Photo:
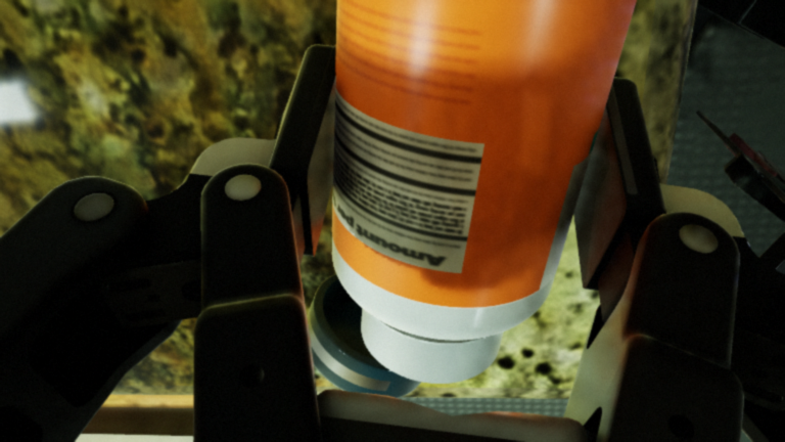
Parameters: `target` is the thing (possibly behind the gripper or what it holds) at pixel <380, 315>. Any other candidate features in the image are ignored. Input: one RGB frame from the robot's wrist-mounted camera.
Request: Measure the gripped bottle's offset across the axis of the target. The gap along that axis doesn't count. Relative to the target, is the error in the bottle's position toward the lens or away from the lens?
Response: Toward the lens

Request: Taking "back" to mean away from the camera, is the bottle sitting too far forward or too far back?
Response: too far forward

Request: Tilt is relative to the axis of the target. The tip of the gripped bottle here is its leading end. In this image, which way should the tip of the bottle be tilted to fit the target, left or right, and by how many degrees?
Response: Left, 15 degrees

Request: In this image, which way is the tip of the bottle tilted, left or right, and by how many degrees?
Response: Right, 15 degrees

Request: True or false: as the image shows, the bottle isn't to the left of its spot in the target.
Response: True

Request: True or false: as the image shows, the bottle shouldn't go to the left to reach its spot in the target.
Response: False

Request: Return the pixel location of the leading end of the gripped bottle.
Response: (430, 329)

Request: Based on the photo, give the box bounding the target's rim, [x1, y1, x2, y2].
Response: [322, 274, 435, 363]

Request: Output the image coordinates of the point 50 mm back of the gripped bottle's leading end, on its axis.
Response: (458, 146)

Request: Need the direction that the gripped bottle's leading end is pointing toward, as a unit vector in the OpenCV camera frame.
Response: [-0.08, 0.84, 0.54]

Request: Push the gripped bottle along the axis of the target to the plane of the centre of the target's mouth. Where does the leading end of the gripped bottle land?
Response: (404, 375)

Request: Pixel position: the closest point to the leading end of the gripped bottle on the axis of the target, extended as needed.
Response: (402, 270)
